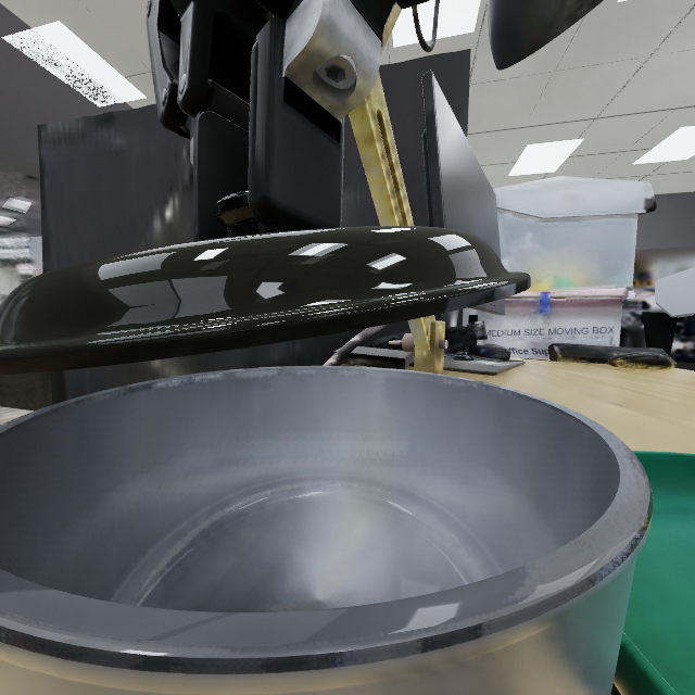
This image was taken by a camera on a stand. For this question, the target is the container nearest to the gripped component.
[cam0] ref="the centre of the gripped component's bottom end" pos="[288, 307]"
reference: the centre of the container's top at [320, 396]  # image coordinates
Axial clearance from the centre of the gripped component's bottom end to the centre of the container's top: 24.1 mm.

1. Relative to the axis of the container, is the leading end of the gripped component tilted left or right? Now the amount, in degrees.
right, 9.2 degrees
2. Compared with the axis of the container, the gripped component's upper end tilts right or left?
left
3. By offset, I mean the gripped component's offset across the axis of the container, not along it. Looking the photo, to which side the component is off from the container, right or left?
Left
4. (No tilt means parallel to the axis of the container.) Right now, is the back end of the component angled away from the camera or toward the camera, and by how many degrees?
Toward the camera, 7.1 degrees
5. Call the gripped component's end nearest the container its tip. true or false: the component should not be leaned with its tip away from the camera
true
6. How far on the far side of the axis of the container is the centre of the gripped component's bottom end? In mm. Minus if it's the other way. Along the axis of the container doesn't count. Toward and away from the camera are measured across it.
+11.2
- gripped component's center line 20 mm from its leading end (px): [276, 237]
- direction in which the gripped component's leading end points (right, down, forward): [0.13, 0.97, 0.21]
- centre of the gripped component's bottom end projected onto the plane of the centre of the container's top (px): [288, 387]
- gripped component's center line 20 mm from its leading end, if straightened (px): [288, 239]
